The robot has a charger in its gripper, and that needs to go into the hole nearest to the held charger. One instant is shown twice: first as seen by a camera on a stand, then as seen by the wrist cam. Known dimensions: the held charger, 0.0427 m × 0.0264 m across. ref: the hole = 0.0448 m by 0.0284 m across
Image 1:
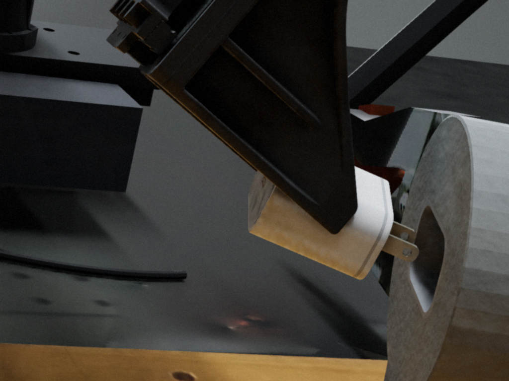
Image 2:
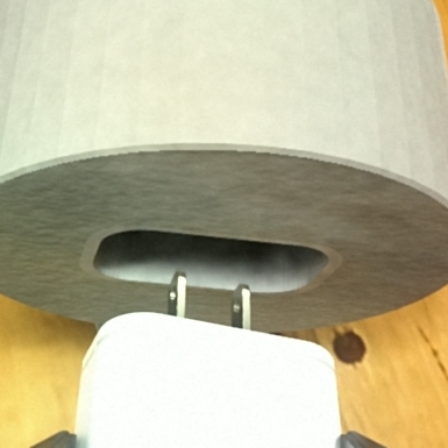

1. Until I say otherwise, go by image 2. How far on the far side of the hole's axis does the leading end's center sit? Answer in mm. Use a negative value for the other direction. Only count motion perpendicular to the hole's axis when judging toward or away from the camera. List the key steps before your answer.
Image 2: leading end at x=209, y=281, hole at x=209, y=263
Image 1: leading end at x=415, y=247, hole at x=426, y=257
Let g be the gap along the axis, d the offset away from image 2's camera, and s the offset to the right in image 2
s ≈ 0.0 mm
In image 2 it looks 3.3 mm out along the axis: 0.94 g + 0.33 d = 3.3
In image 1 it looks -2.9 mm across the axis (down is positive): 0.99 d + 0.11 s = -2.9
Solving: g = 4.5 mm, d = -2.9 mm
=> -2.9

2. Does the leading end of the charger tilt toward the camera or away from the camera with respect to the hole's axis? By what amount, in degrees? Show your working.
If it were straight, the charger would be seen about 72° from end-on
It's seen about 59° from end-on
Its tail end leans 72 - 59 = 13° toward the camera, so its leading end points away from the camera
=> Away, 13 deg

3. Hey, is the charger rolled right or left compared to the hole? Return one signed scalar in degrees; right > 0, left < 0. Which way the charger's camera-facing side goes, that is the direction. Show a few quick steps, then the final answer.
Across its leading end, its midline runs from x=173, y=274 to x=243, y=288
Matched to the hole, that would run from x=172, y=276 to x=245, y=286
So it's rolled about 6° right
=> 6

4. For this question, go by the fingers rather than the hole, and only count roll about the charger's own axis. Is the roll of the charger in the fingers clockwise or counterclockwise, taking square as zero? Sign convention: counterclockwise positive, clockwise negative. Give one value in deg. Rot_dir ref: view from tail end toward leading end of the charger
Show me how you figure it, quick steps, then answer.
Across its leading end, its midline runs from x=173, y=274 to x=243, y=288
Square in the fingers, that would run from x=171, y=281 to x=246, y=281
So it's rolled about 19° clockwise
=> -19

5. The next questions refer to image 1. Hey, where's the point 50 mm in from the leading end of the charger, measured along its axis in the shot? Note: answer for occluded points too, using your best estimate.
x=286, y=191

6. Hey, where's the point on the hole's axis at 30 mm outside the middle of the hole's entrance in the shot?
x=343, y=243

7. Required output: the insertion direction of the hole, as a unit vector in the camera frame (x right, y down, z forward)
[0.97, 0.18, 0.15]

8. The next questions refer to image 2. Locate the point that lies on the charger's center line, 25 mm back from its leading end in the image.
x=207, y=413

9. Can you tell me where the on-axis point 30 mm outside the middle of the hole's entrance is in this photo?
x=206, y=430

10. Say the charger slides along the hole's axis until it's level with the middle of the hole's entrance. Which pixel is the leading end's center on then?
x=209, y=258

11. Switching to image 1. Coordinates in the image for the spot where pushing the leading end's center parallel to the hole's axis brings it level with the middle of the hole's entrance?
x=428, y=249
